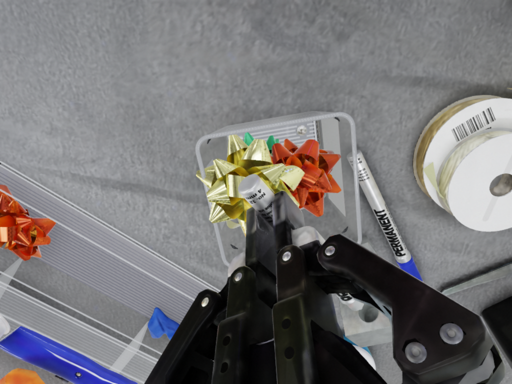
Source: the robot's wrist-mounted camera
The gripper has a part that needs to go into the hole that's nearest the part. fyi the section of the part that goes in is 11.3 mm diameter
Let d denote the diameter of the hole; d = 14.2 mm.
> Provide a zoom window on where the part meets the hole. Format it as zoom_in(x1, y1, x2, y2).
zoom_in(310, 270, 410, 370)
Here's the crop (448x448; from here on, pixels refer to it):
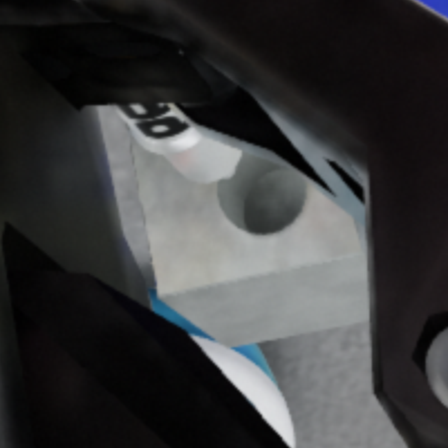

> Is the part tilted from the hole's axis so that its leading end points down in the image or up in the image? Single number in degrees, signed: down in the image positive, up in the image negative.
+7

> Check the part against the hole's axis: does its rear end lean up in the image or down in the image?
Up

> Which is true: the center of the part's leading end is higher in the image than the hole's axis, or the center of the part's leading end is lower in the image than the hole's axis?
Higher

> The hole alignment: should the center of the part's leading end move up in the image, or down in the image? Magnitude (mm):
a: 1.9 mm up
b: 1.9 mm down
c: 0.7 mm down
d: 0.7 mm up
b

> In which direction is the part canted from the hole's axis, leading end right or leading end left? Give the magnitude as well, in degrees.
Right, 2°

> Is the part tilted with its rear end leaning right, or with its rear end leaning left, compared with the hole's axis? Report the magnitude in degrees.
Left, 2°
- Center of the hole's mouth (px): [261, 188]
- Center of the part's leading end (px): [228, 172]
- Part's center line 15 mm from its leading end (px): [189, 128]
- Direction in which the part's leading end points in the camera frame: [0.57, 0.63, 0.53]
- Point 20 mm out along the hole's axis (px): [215, 145]
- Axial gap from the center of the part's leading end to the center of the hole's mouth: 4.5 mm
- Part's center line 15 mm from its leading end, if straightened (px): [193, 139]
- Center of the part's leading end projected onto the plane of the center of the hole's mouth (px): [238, 181]
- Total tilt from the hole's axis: 7°
